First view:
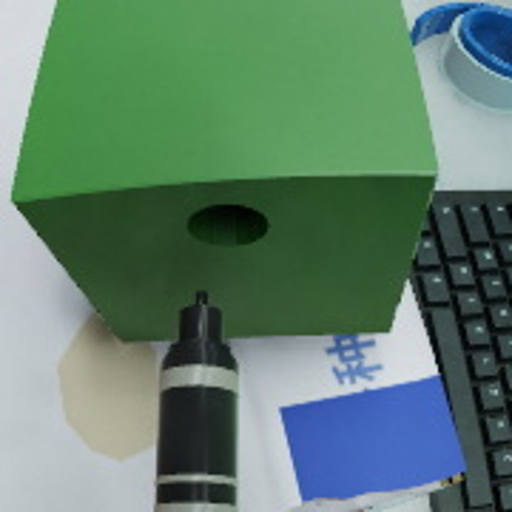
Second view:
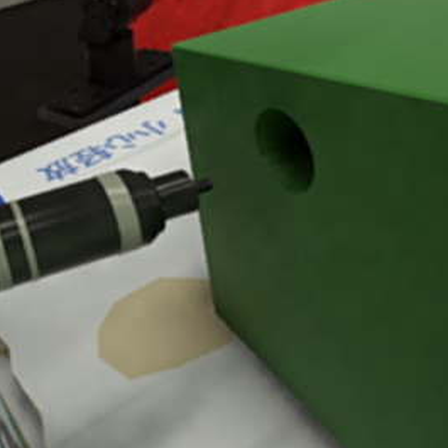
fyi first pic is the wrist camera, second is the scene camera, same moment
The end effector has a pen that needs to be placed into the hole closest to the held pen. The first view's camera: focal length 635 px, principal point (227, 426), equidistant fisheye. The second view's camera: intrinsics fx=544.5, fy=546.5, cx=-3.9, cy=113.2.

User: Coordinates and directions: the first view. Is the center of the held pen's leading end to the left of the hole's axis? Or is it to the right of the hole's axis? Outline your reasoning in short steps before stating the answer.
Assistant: Leading end at (201, 290), hole at (227, 226)
Gap along the axis ≈ 9.4 mm
Pushed straight in, it lands at (203, 240)
Its miss has a component of 24.6 px to the left
Scale that way ≈ 6.06 px/mm
Offset = 24.6 / 6.06 = 4.1 mm
Answer: left
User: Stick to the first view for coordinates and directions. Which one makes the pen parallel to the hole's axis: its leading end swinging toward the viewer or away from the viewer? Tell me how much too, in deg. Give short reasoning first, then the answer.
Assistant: If it were straight, the pen would be seen about 64° from end-on
It's seen about 64° from end-on
Its back end leans 64 - 64 = 0°
Answer: 0°
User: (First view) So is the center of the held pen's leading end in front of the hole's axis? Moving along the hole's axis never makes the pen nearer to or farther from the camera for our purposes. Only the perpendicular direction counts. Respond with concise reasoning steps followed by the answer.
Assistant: The first view: leading end at (201, 290), hole at (227, 226)
The second view: leading end at (212, 183), hole at (282, 150)
Let g be the gap along the axis, d the offset away from the first view's camera, and s the offset to the right in the first view
s ≈ -4.1 mm
In the first view it looks 10.5 mm out along the axis: 0.85 g + 0.52 d + 0.01 s = 10.5
In the second view it looks 1.6 mm across the axis (down is positive): 0.82 d + 0.58 s = 1.6
Solving: g = 9.4 mm, d = 4.9 mm
Answer: no
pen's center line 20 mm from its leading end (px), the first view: (198, 408)
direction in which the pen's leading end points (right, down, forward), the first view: [0.01, -0.97, 0.23]
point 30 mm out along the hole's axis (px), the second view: (95, 207)
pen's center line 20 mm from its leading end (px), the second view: (94, 219)
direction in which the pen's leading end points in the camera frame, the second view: [0.96, -0.27, 0.09]
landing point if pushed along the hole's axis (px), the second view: (266, 166)
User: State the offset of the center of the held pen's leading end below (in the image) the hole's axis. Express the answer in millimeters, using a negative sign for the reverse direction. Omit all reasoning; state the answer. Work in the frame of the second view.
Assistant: 1.6
